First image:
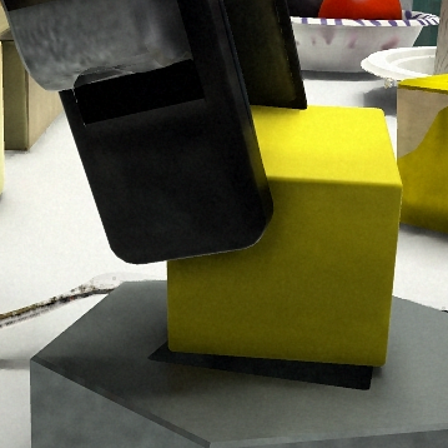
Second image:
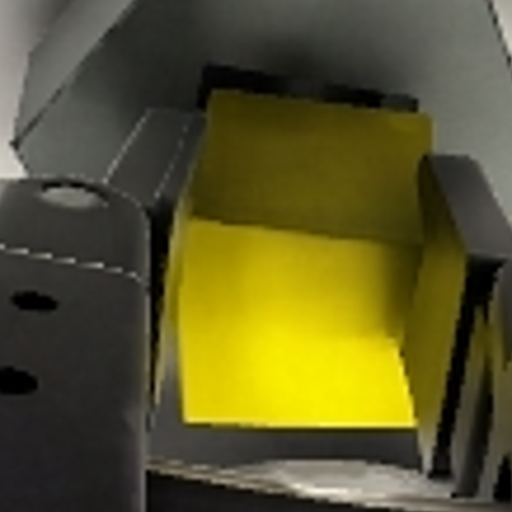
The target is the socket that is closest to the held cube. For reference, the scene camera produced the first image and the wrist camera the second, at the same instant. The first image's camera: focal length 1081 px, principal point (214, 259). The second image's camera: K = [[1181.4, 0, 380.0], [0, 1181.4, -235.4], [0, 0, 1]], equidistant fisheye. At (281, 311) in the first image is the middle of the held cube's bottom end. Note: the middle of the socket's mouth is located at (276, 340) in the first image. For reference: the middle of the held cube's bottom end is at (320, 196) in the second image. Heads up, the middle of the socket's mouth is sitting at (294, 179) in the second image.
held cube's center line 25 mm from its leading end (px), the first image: (287, 161)
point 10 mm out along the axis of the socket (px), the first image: (279, 277)
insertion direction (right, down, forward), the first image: [-0.03, 0.96, 0.29]
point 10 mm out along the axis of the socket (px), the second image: (303, 222)
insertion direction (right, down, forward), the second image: [-0.17, -0.23, 0.96]
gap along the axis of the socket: 0.004 m
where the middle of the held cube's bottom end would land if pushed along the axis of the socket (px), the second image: (316, 181)
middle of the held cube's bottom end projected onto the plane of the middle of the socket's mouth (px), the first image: (280, 333)
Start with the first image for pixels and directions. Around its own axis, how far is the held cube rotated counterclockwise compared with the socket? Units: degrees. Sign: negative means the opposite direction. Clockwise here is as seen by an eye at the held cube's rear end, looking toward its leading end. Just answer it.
9
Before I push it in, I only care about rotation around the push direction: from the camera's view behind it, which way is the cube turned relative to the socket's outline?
Counterclockwise
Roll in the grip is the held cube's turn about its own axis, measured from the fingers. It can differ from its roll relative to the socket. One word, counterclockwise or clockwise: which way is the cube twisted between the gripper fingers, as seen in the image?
counterclockwise
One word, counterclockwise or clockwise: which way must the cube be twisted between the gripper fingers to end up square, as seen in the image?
clockwise
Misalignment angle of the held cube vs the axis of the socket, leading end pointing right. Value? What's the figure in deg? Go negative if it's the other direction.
1
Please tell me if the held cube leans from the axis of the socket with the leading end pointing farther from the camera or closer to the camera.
farther
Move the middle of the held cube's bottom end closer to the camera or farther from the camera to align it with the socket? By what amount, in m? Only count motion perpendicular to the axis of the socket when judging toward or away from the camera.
closer, 0.003 m
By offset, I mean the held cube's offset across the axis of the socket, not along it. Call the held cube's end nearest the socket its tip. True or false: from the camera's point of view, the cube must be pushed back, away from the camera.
False
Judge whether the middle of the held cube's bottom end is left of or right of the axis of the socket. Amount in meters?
right, 0.001 m
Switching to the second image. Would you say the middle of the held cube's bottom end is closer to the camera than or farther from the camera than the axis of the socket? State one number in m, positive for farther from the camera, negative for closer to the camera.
0.001
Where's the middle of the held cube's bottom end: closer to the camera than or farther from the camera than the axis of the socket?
farther
